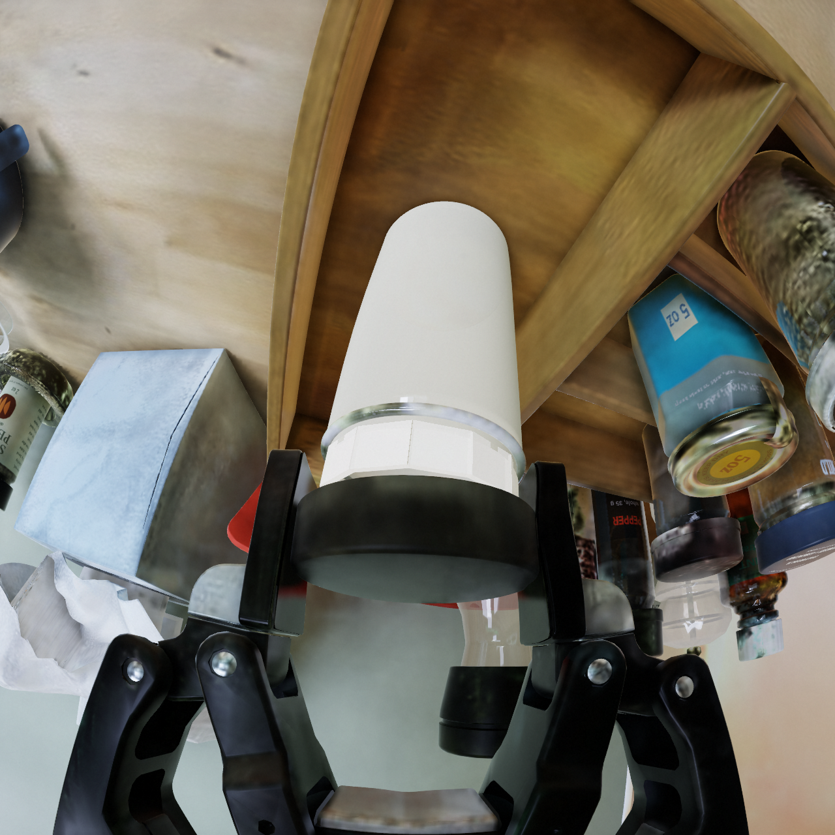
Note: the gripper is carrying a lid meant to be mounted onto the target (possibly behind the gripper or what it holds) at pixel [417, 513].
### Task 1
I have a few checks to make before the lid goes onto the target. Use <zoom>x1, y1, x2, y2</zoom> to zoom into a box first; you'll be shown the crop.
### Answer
<zoom>190, 260, 620, 690</zoom>
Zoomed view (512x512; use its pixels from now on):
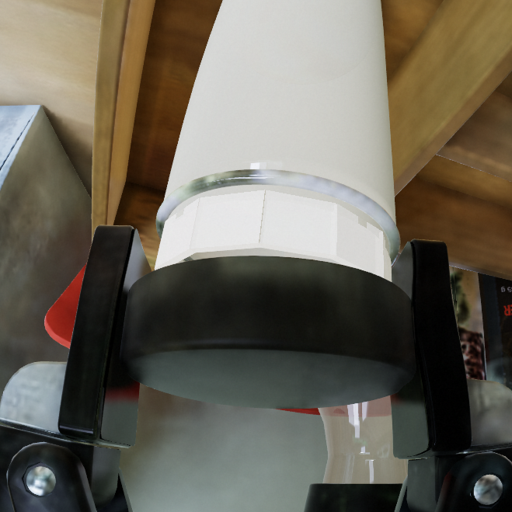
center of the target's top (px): (271, 301)
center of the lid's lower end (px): (269, 315)
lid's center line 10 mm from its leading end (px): (267, 369)
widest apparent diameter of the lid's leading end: 283 px
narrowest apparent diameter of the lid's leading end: 99 px
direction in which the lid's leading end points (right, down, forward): [0.03, -0.82, 0.57]
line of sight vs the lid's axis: 70 degrees
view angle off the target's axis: 68 degrees
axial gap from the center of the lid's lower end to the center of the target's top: 3.5 mm
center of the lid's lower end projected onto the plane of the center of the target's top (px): (271, 297)
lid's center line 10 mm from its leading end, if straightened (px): (264, 368)

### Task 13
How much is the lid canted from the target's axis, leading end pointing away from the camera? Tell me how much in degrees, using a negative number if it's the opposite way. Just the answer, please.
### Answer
-1

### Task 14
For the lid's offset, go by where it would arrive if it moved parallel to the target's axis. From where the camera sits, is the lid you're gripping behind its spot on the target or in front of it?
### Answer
In front

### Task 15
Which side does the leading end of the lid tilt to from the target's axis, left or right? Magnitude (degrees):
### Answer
left, 4 degrees

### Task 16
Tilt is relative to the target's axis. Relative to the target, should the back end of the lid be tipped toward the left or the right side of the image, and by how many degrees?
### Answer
Toward the left side, 4 degrees
